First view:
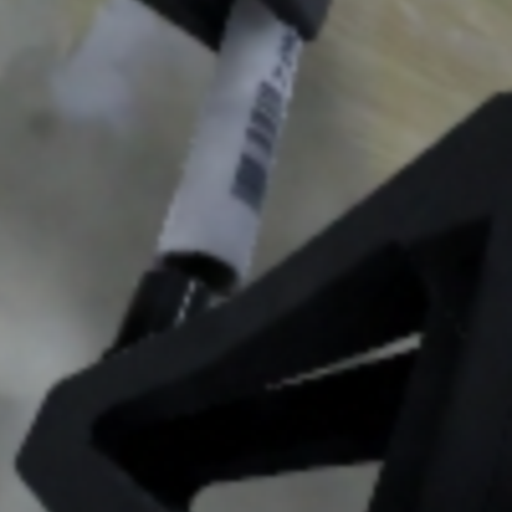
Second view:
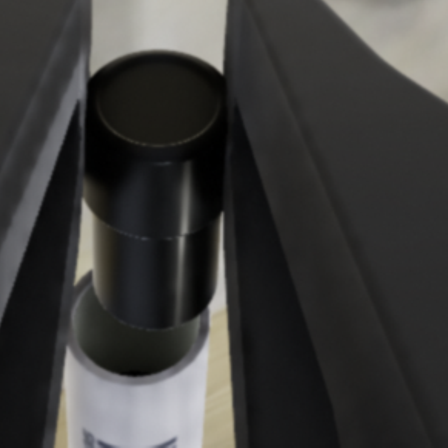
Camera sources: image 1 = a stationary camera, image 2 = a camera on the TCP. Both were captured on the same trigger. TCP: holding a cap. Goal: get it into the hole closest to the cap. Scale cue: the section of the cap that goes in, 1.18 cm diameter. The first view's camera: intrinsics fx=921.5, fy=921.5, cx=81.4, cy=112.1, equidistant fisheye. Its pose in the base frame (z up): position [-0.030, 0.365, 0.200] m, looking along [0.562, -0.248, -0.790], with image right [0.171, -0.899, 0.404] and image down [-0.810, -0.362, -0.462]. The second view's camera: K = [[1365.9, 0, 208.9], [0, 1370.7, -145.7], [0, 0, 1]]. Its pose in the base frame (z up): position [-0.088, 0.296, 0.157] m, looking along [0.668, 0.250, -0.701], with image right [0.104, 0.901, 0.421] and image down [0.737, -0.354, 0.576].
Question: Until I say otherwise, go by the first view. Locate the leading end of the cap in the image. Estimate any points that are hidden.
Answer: (176, 287)

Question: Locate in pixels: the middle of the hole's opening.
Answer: (198, 274)

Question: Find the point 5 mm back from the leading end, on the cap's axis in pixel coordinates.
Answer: (166, 316)

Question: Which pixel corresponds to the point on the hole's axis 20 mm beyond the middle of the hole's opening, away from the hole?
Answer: (163, 392)

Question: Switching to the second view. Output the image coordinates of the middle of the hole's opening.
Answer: (136, 317)

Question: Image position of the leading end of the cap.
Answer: (155, 280)

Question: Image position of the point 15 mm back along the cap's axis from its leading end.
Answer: (157, 171)

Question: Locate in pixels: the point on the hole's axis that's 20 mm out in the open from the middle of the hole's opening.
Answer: (138, 183)

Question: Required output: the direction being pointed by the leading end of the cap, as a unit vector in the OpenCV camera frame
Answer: [-0.03, 0.82, 0.57]

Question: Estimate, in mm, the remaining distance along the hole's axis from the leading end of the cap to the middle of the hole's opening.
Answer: 3.0 mm

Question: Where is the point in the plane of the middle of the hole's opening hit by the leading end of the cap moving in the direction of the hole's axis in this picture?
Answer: (155, 299)

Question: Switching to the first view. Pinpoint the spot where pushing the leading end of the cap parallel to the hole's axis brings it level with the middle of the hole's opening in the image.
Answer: (181, 270)

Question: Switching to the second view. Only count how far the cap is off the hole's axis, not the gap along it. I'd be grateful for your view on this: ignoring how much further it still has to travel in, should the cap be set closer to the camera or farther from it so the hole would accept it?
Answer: closer

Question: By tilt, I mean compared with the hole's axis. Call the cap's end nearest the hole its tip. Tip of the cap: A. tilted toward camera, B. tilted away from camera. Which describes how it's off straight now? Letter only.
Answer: A

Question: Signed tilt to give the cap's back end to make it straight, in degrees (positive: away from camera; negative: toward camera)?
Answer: -4°

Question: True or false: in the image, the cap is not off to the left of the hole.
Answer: True

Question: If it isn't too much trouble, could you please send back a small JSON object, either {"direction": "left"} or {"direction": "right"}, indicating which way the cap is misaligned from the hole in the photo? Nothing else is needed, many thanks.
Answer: {"direction": "right"}

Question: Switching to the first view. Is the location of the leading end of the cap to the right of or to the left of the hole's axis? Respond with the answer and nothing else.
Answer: Left

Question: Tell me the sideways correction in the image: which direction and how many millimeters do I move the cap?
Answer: Right, 2.6 mm
